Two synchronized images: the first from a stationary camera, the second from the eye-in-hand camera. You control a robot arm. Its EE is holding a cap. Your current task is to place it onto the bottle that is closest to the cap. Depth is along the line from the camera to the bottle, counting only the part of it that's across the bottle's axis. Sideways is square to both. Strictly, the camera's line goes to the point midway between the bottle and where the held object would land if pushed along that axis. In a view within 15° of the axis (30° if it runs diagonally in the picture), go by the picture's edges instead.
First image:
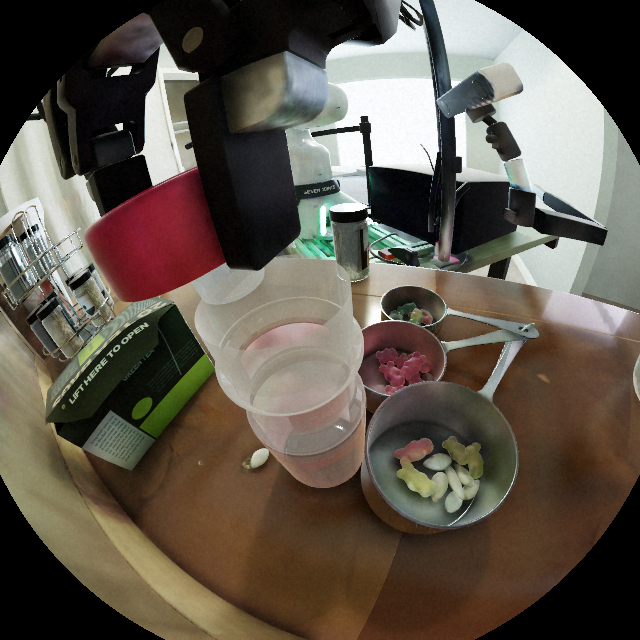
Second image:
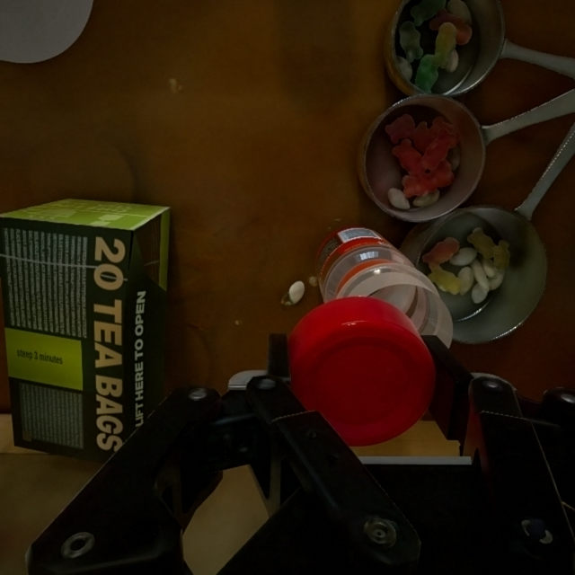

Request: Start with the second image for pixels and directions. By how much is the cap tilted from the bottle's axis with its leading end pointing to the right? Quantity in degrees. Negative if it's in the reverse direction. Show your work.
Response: Leading end at (352, 359)
20 mm back along its center line: (361, 389)
If it were straight, that would be at (361, 385)
The difference has a component of 1.8 px to the left
At about 2.93 px/mm, that's 1.8 / 2.93 = 0.6 mm
Its back end leans asin(0.6 / 20) = 2° that way, so its leading end points to the right
=> 2

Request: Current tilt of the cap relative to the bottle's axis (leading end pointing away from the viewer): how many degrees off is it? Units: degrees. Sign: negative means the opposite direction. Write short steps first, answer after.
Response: Leading end at (352, 359)
20 mm back along its center line: (361, 389)
If it were straight, that would be at (361, 385)
The difference has a component of 3.8 px away from the viewer
At about 2.6 px/mm, that's 3.8 / 2.6 = 1.5 mm
Its back end leans asin(1.5 / 20) = 4° that way, so its leading end points toward the viewer
=> -4
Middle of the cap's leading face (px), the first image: (190, 242)
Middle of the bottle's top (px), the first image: (283, 337)
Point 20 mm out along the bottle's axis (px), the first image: (267, 285)
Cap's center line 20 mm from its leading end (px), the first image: (164, 181)
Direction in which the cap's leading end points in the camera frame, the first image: [0.16, 0.71, 0.69]
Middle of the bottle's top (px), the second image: (388, 319)
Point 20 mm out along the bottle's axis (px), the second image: (400, 336)
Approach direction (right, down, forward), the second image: [-0.01, -0.30, 0.96]
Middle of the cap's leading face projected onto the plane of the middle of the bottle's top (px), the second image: (340, 324)
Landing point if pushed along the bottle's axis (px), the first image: (228, 332)
